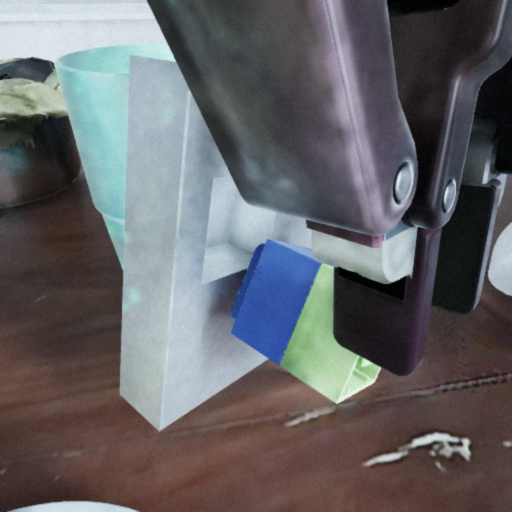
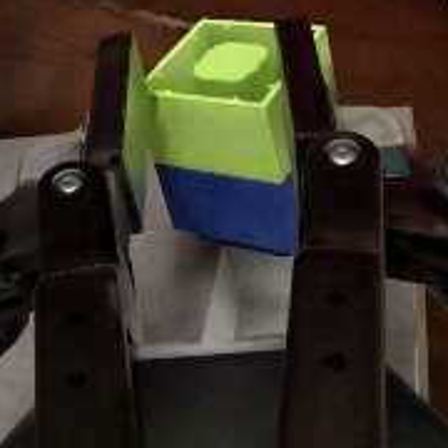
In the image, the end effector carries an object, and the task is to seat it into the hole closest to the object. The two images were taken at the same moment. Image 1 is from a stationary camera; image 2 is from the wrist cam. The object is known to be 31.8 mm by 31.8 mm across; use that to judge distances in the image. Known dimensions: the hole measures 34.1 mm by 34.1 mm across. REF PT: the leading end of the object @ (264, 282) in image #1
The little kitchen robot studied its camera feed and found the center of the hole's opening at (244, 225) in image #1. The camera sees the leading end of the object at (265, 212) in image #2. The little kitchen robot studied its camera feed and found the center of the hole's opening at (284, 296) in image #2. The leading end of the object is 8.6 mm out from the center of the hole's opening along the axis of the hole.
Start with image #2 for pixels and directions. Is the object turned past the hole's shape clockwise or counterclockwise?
clockwise
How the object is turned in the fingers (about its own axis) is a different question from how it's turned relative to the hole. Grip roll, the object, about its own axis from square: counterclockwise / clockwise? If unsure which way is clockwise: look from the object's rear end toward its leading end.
clockwise
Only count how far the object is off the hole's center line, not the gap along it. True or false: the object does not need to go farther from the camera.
True
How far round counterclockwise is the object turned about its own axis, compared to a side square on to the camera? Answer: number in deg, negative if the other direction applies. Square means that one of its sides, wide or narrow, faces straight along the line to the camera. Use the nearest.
-34
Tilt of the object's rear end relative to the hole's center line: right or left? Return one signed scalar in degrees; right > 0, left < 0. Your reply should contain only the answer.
+1
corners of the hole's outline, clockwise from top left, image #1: (213, 177), (283, 170), (267, 260), (200, 285)
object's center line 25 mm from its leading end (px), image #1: (326, 315)
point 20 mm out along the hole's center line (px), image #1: (293, 246)
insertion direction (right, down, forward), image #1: [-0.76, -0.36, 0.54]
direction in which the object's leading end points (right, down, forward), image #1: [-0.75, -0.38, 0.54]
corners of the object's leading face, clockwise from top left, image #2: (241, 170), (338, 186), (294, 261), (191, 238)
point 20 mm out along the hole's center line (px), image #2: (267, 228)
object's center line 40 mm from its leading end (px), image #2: (232, 69)
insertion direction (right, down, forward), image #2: [0.24, 0.85, 0.47]
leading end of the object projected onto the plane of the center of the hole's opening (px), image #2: (272, 239)
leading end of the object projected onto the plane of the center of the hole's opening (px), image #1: (245, 272)
